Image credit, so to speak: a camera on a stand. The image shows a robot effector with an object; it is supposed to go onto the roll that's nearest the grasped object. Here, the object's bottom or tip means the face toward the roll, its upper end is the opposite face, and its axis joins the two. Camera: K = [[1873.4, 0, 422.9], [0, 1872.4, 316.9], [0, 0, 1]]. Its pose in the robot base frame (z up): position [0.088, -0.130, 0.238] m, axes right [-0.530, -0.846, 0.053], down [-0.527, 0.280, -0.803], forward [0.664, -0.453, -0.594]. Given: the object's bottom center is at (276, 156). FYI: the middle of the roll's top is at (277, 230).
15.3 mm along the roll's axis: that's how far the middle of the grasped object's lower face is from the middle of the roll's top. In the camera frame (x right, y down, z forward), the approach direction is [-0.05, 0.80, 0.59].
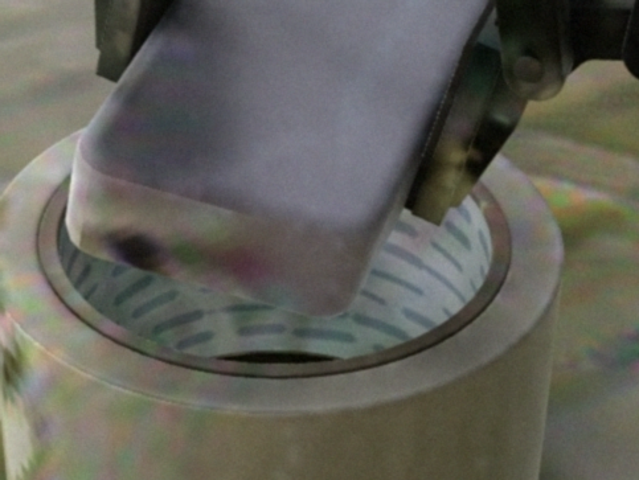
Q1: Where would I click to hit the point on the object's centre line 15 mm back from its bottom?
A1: (292, 96)
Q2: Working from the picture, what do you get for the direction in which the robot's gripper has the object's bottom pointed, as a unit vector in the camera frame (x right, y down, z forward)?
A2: [-0.23, 0.58, 0.78]
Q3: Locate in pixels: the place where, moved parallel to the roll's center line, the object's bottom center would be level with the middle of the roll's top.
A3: (276, 232)
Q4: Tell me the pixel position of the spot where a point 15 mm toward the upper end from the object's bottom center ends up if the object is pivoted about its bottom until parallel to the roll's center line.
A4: (277, 77)
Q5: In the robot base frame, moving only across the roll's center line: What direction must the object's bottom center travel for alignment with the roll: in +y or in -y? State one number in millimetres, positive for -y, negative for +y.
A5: +0.5
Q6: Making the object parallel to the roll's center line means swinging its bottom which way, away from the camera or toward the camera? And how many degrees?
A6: 17.4° toward
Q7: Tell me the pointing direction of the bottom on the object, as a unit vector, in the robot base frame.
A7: [0.34, 0.00, -0.94]
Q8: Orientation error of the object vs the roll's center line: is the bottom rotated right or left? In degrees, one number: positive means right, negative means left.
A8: -9.5
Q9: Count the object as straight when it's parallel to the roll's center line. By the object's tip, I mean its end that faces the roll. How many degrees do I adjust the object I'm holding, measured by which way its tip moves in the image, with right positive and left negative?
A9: 9.5°
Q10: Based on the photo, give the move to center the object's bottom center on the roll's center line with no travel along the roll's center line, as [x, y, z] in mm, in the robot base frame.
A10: [0.4, -0.5, 0.0]
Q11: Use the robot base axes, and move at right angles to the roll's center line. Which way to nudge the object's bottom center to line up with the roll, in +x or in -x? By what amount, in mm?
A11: 0.4 mm +x
